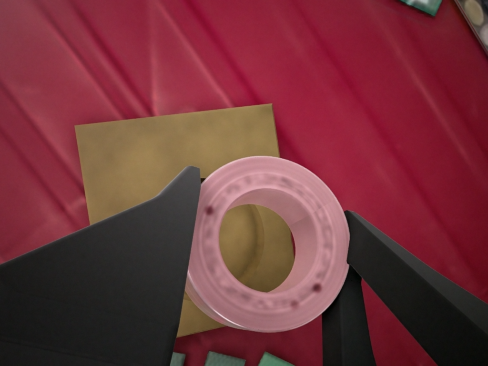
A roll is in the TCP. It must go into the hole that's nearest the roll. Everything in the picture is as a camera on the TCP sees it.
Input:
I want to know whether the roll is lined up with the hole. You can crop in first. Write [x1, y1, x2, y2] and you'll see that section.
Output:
[100, 80, 370, 350]
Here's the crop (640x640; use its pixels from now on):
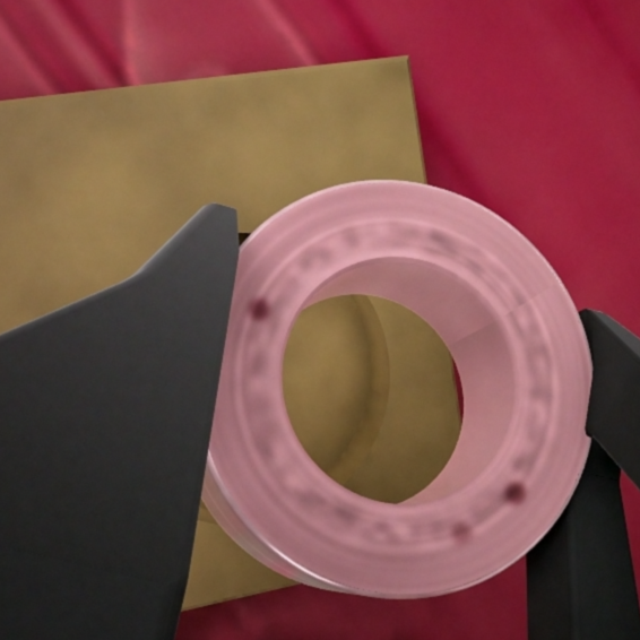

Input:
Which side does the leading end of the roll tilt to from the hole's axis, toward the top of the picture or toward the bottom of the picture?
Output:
Down

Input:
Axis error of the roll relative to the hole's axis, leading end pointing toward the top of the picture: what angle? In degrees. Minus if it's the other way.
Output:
-14

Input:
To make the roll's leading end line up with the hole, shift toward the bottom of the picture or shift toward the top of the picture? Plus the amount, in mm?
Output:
1.7 mm down
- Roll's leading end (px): (360, 399)
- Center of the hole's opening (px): (249, 378)
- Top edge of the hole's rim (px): (249, 231)
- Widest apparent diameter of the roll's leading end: 373 px
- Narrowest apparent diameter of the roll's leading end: 354 px
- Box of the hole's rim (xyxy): [100, 232, 389, 525]
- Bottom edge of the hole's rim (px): (249, 526)
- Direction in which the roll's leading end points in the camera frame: [-0.24, 0.25, 0.94]
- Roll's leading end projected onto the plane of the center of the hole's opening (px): (287, 366)
